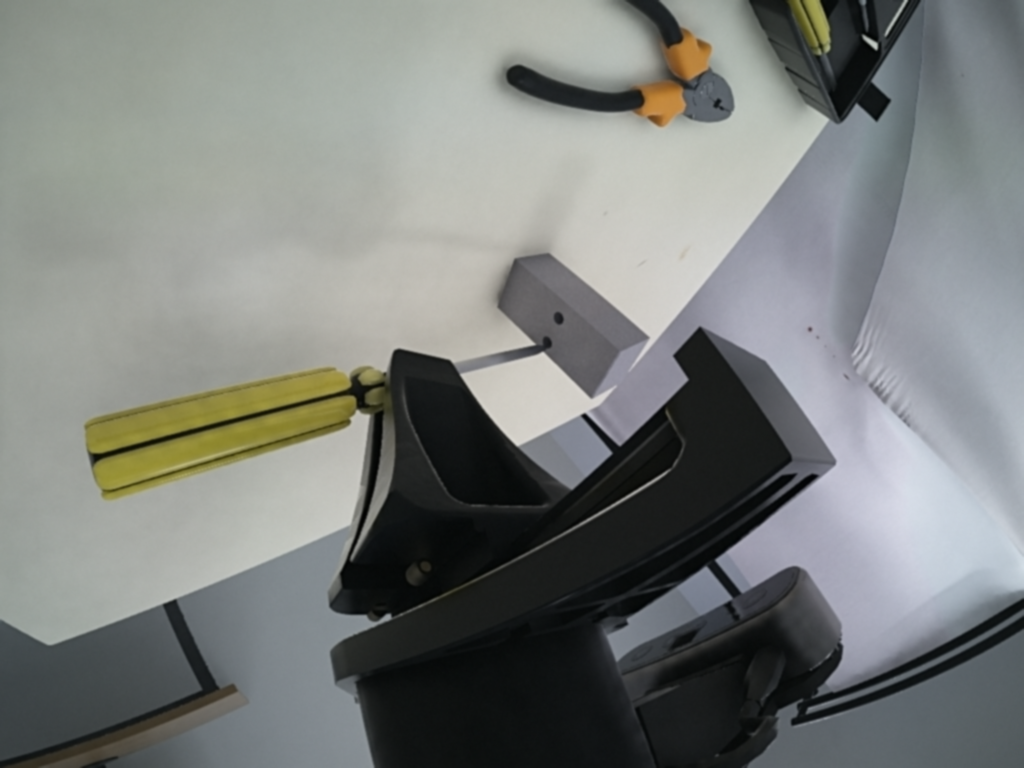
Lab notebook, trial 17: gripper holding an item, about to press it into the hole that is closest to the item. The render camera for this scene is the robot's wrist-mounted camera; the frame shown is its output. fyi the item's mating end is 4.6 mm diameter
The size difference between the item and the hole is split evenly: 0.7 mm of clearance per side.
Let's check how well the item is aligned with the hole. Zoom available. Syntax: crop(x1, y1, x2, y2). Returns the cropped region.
crop(480, 300, 580, 400)
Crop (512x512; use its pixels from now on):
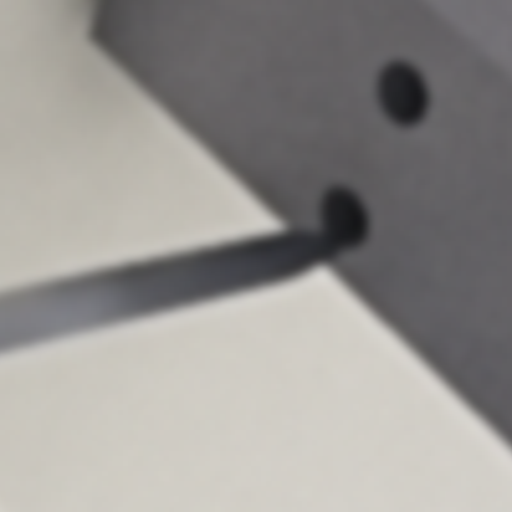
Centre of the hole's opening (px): (344, 217)
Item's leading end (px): (337, 244)
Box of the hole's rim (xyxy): [319, 185, 368, 249]
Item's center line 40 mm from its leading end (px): (55, 309)
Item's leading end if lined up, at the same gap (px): (331, 222)
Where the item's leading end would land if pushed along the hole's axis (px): (350, 239)
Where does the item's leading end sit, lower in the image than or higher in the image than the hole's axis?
Lower
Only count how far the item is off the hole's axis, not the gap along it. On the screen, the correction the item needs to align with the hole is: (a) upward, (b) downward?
(a) upward
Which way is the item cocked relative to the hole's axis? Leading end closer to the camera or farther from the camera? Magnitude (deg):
Farther, 13 degrees
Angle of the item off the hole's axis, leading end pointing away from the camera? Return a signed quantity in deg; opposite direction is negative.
13
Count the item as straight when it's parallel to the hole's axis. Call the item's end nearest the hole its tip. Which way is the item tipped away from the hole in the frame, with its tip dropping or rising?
dropping
